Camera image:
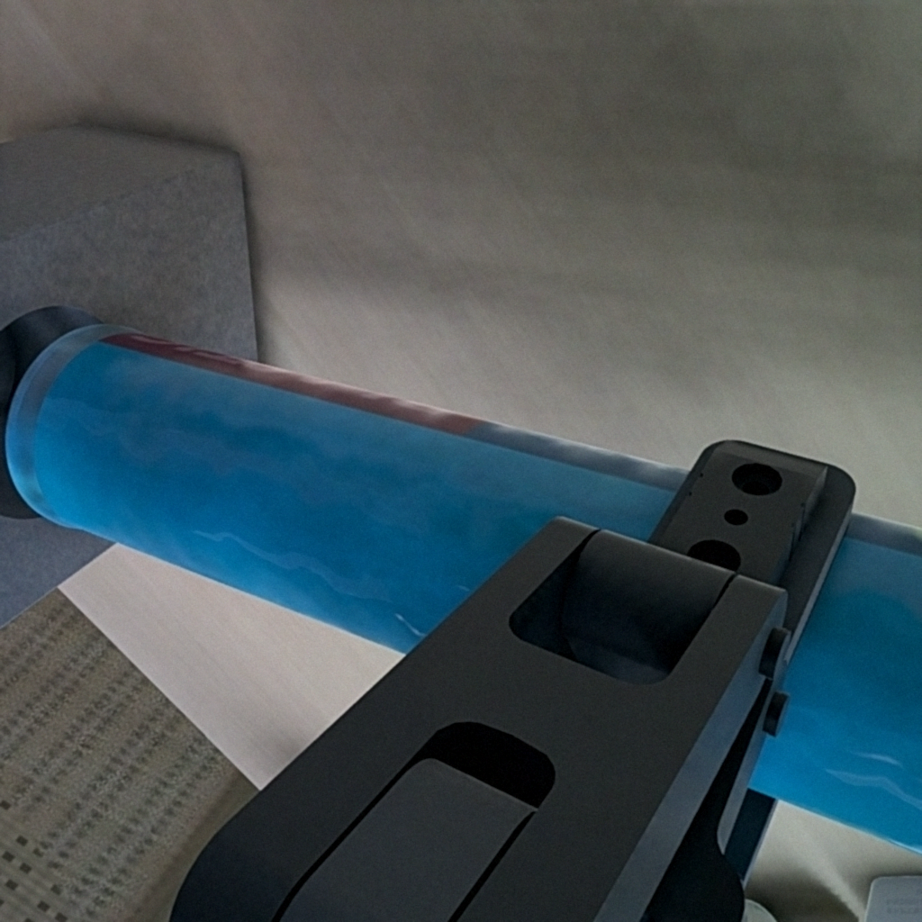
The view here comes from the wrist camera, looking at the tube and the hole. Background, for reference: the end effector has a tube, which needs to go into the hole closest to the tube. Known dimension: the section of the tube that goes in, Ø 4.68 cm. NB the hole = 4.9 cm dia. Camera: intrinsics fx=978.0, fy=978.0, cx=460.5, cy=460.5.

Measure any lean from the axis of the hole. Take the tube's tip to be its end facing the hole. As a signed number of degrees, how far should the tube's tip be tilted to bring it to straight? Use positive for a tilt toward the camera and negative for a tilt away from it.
+5°
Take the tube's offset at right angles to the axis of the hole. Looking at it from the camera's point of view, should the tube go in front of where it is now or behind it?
front
